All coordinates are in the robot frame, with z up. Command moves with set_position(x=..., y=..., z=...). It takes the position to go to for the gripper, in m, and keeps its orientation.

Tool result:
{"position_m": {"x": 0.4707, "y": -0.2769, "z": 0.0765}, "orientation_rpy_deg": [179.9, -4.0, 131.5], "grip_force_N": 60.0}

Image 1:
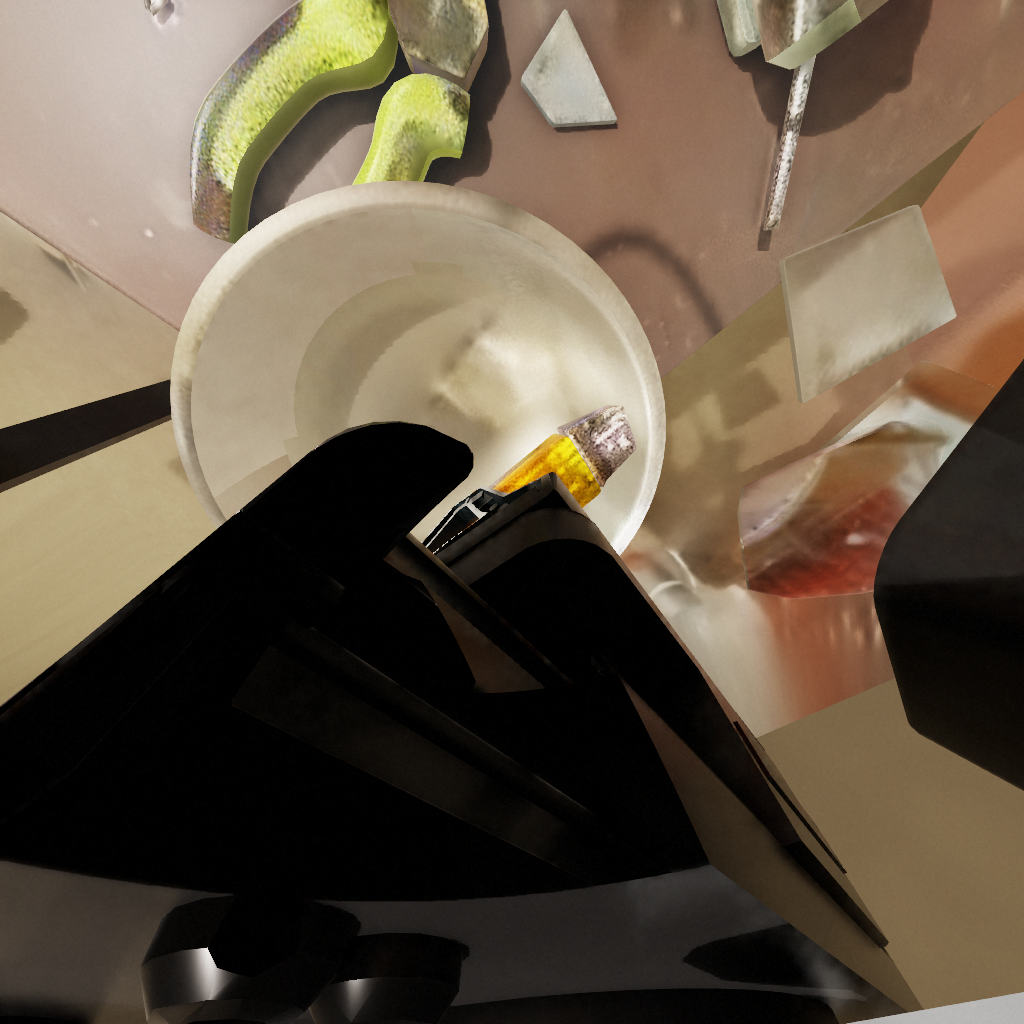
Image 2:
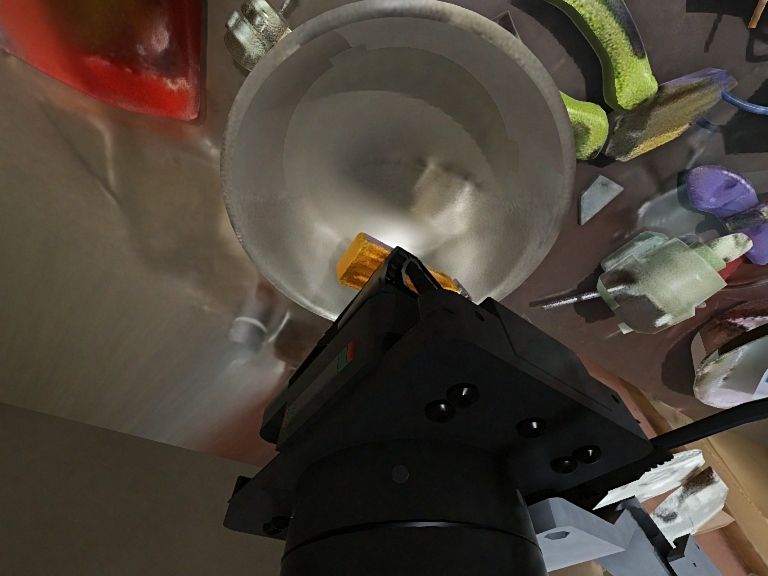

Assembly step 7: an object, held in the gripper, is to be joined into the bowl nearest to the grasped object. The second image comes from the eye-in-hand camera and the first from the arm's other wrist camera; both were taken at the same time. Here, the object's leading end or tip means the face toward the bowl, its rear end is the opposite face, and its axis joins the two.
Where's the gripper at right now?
{"x": 0.4707, "y": -0.2769, "z": 0.0765}
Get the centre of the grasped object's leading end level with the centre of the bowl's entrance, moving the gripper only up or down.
set_position(x=0.4707, y=-0.2769, z=0.0641)
